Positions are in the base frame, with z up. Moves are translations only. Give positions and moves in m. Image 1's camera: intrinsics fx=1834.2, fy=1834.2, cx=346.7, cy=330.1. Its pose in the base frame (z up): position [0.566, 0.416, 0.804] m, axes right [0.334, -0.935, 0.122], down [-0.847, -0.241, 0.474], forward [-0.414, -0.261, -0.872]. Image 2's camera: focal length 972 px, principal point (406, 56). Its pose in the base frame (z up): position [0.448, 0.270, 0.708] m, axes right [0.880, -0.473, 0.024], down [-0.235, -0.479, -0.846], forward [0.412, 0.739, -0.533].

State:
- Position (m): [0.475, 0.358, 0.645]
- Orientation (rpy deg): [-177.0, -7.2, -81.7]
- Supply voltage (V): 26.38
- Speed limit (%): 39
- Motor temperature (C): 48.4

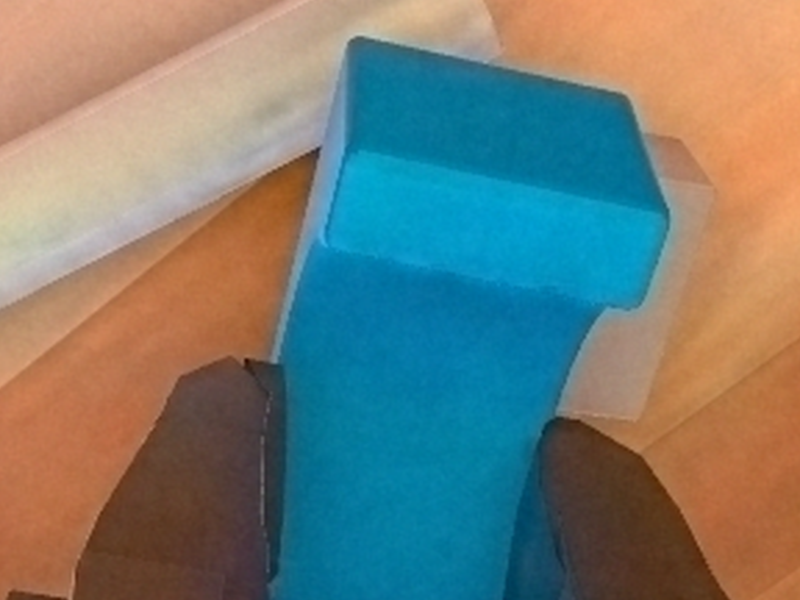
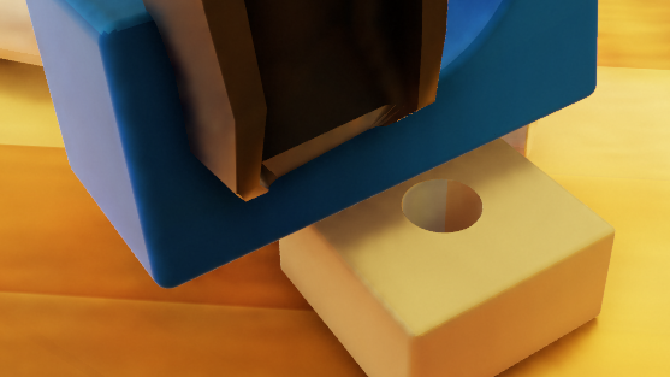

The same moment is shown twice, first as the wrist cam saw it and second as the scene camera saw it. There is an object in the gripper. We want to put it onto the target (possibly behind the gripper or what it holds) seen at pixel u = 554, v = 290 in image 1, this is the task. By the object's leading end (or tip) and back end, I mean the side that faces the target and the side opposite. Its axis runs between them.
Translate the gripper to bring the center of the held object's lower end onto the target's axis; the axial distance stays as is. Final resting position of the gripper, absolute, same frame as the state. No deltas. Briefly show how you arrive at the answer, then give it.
Now at [0.475, 0.358, 0.645]
Move by [0.006, -0.014, 0.000]
x: 0.475 + 0.006 = 0.481
y: 0.358 - 0.014 = 0.344
z: 0.645 + 0.000 = 0.645
=> [0.481, 0.344, 0.645]
